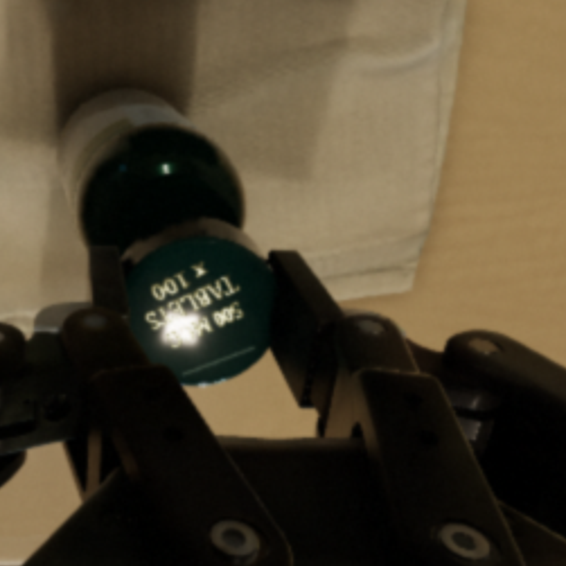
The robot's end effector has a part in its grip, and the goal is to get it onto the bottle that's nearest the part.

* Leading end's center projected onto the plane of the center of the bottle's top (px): (184, 279)
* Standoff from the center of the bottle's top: 7.6 mm
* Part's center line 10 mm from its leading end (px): (196, 309)
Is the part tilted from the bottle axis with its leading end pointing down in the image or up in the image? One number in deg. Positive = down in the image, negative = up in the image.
-2
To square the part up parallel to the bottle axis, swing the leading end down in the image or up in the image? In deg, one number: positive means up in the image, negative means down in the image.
-2
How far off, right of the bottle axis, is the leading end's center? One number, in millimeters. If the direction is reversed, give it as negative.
1.0
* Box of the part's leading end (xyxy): [111, 216, 270, 359]
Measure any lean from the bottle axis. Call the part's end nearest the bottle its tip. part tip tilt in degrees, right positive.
7
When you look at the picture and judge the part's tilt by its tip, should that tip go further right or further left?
The tip should go further left.
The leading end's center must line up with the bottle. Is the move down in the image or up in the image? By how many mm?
10.4 mm up
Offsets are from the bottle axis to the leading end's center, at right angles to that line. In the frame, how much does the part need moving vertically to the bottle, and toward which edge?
10.4 mm, toward the top edge
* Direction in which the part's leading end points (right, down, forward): [0.00, -0.40, 0.91]
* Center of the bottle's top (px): (181, 241)
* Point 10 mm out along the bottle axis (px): (191, 255)
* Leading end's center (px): (191, 290)
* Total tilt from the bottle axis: 7°
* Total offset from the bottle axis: 10.4 mm
